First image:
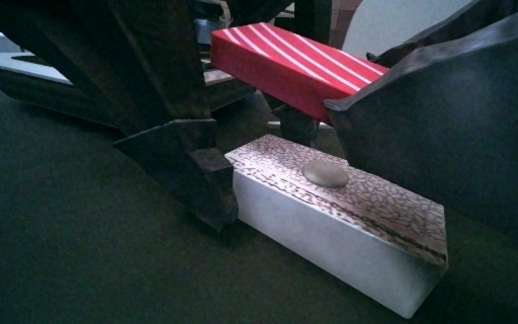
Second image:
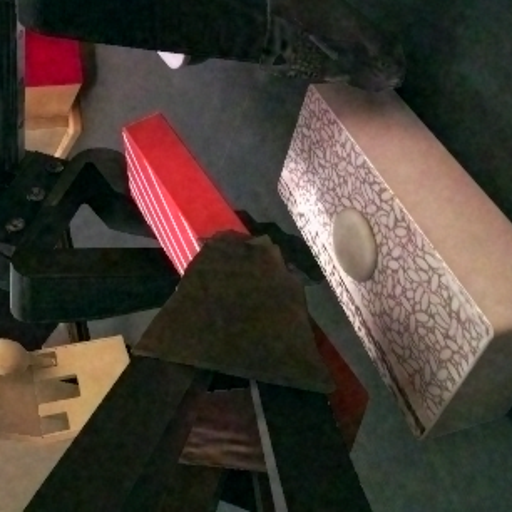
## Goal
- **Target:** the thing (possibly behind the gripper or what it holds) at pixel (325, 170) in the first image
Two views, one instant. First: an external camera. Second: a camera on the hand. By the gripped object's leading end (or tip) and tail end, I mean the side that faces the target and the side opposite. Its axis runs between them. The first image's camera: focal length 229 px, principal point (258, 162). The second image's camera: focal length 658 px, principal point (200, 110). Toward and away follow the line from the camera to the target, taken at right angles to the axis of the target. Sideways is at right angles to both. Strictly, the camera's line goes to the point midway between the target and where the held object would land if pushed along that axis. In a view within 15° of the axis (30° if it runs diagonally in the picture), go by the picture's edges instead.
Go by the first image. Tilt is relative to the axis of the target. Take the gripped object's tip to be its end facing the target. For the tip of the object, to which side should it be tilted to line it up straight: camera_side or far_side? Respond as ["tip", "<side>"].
["tip", "camera_side"]
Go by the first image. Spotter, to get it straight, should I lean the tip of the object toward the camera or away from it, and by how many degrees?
Toward the camera, 14°
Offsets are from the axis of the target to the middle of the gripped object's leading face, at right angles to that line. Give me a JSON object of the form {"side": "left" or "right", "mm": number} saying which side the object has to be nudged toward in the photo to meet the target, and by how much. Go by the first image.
{"side": "right", "mm": 2.9}
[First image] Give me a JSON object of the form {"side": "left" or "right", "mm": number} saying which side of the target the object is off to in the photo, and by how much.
{"side": "left", "mm": 2.9}
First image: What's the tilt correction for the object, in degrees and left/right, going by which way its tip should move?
8° right
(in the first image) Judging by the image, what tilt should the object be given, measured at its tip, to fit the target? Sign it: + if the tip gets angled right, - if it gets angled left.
8°
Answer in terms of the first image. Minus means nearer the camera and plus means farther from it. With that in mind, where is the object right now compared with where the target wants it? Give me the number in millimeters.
-1.9 mm
